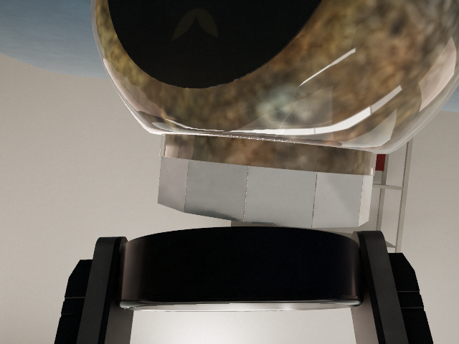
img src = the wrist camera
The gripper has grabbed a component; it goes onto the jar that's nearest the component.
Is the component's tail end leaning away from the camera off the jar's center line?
No
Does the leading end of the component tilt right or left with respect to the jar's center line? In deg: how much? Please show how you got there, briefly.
Leading end at (239, 250)
10 mm back along its center line: (239, 287)
If it were straight, that would be at (235, 286)
The difference has a component of 4.5 px right
At about 3.69 px/mm, that's 4.5 / 3.69 = 1.2 mm
Its tail end leans asin(1.2 / 10) = 7° that way, so its leading end points left
=> Left, 7°
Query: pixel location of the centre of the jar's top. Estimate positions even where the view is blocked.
(260, 208)
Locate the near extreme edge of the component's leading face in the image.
(231, 226)
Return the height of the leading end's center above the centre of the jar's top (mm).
12.0 mm
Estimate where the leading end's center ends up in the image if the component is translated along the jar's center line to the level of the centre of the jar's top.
(243, 207)
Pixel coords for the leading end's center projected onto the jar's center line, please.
(256, 251)
